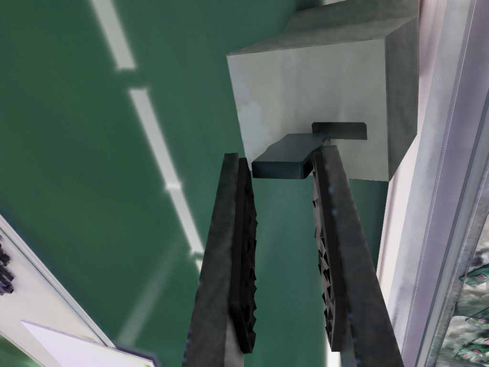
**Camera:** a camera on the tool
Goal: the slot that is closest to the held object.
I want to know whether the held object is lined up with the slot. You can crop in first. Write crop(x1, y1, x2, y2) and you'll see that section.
crop(190, 20, 410, 240)
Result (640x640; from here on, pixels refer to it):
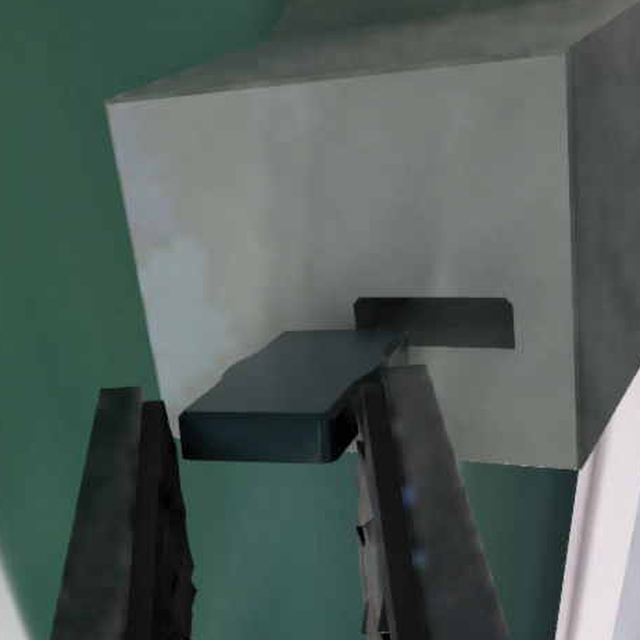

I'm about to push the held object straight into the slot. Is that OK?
Not yet. Swing the held object's tail end 7.6 degrees left and 8.4 degrees down in the image, pivoting on its leading end. Move the held object 8.5 mm right and 3.7 mm up in the image. Then push it straight in.
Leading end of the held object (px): [345, 347]
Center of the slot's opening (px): [431, 322]
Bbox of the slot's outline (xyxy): [352, 297, 515, 348]
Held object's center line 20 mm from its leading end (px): [293, 397]
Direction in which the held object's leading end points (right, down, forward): [0.40, -0.34, 0.85]
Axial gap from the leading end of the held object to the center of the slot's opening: 3.8 mm
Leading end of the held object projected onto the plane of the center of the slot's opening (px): [358, 336]
